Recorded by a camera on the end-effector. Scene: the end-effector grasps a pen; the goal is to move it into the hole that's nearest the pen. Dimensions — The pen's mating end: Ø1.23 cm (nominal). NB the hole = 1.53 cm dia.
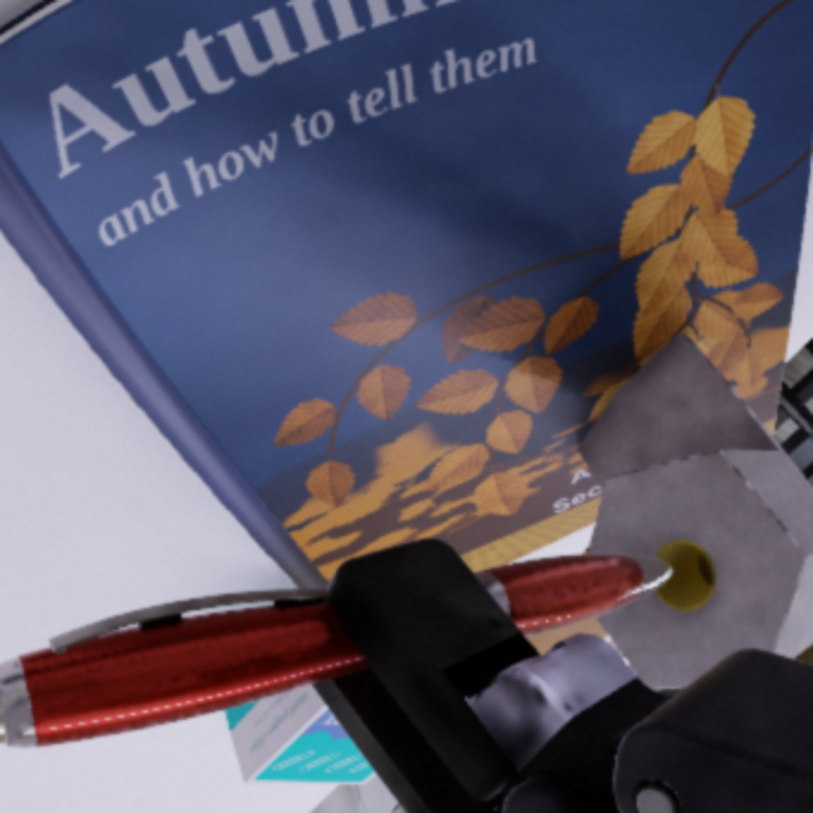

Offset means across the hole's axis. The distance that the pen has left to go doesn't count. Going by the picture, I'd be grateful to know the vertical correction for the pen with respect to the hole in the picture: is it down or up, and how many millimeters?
Down, 2 mm
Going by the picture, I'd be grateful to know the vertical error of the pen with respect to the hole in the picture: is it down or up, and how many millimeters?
Up, 2 mm
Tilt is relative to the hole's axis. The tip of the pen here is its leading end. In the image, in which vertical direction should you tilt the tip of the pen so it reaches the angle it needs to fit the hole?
Up
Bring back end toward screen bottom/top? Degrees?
Toward screen bottom, 3°
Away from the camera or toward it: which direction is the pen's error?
Toward the camera.
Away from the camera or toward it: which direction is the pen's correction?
Away from the camera.
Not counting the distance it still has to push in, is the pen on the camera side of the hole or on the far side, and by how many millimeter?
On the camera side, 3 mm.
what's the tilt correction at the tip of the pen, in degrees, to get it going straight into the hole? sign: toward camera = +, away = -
-7°
